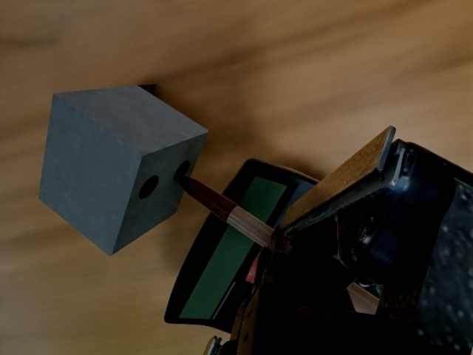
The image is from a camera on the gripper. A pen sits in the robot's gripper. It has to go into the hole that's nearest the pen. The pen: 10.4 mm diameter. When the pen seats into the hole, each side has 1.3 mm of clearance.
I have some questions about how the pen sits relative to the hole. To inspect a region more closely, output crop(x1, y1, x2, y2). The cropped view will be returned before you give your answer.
crop(140, 120, 240, 220)
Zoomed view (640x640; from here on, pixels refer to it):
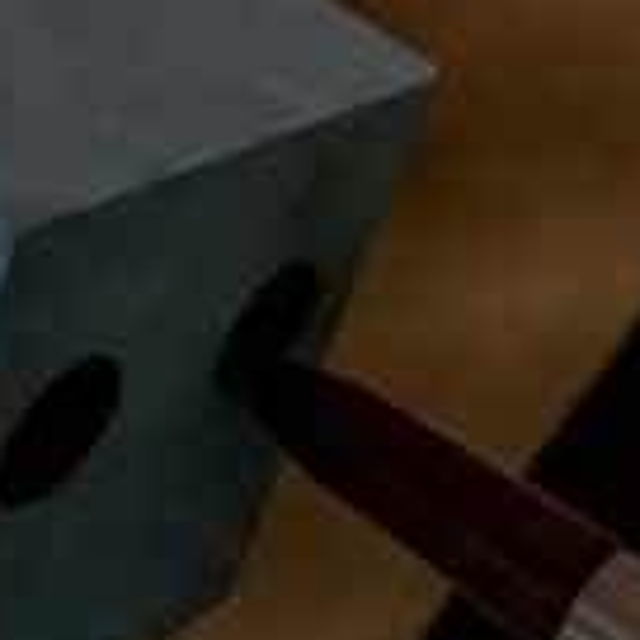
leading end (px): (247, 370)
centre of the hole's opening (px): (266, 328)
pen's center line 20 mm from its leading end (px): (443, 503)
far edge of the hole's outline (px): (289, 345)
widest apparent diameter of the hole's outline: 159 px
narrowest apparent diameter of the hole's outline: 58 px
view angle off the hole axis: 68.7 degrees
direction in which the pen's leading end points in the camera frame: [-0.81, -0.52, 0.27]
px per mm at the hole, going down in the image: 12.4
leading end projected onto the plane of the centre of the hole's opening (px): (239, 364)
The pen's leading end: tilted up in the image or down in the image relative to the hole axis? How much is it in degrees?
0.6 degrees down
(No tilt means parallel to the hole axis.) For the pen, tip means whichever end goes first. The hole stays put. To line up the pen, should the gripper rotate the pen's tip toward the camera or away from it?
Rotate the tip 2.7° toward the camera.
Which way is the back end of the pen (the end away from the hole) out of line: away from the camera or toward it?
Toward it
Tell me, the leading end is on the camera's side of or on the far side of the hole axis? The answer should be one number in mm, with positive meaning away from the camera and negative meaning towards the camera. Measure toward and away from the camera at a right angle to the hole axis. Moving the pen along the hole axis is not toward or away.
-0.3
